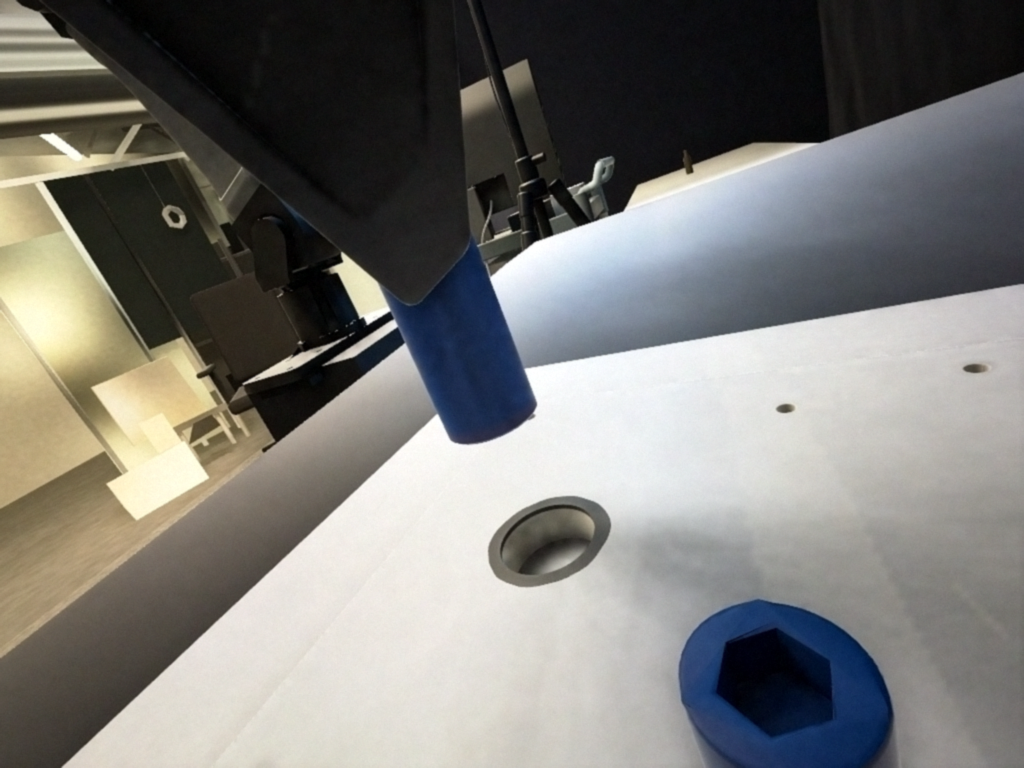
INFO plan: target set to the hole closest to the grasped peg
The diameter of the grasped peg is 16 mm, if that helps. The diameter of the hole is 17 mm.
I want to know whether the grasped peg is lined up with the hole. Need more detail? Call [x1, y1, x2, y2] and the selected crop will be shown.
[330, 170, 740, 580]
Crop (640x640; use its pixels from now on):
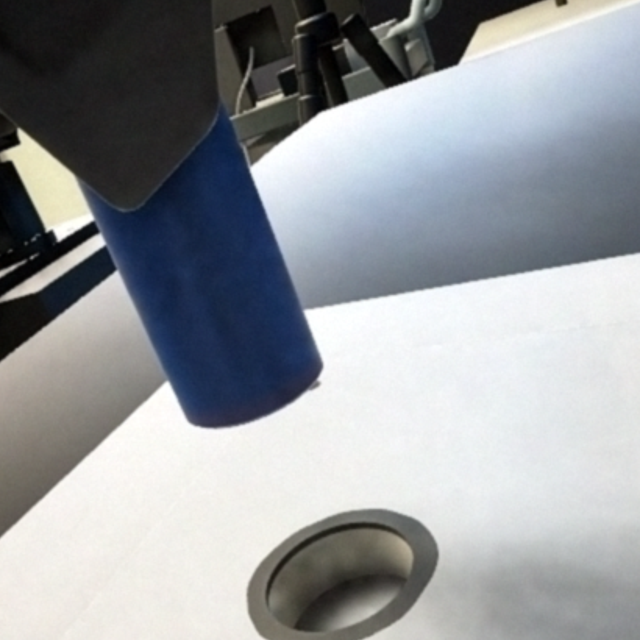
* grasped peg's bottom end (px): x=255, y=390
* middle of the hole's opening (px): x=337, y=572
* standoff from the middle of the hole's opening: 21 mm
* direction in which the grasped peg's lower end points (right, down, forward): [0.35, 0.88, 0.32]
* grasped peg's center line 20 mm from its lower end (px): x=183, y=220
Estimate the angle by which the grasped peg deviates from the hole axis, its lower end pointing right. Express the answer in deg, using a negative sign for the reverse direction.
0
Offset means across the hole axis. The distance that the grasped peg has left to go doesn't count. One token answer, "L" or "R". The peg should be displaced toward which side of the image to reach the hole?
R
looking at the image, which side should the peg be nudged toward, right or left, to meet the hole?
right
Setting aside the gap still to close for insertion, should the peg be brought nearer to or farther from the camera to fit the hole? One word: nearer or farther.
nearer
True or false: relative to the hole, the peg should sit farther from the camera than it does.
False
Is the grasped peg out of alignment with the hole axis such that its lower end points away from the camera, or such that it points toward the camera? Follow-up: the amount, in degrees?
toward, 1 deg
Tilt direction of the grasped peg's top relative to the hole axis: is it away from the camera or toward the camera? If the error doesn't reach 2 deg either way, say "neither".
neither
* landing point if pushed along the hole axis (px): x=319, y=545
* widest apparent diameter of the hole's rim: 155 px
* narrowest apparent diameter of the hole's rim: 98 px
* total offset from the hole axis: 6 mm
